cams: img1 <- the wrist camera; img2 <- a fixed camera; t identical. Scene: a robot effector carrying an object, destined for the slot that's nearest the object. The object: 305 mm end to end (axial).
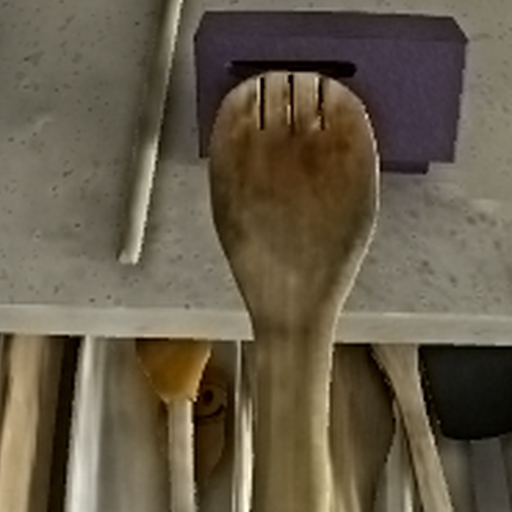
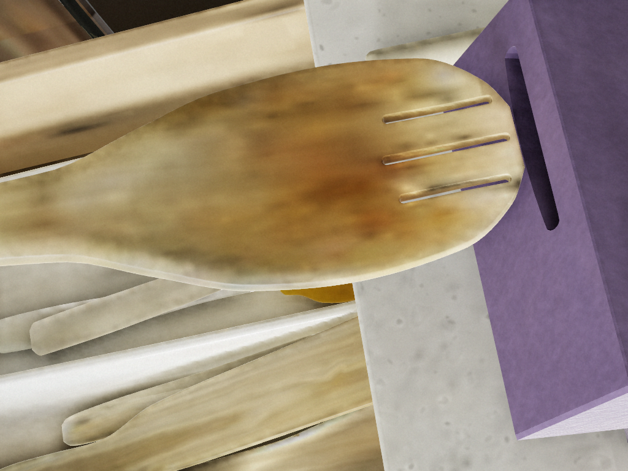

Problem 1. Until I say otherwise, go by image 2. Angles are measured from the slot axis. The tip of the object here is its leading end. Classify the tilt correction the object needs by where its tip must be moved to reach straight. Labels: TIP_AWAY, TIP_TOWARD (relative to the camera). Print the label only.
TIP_AWAY
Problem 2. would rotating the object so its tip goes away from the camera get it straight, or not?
yes
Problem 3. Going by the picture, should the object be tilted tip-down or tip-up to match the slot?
tip-down
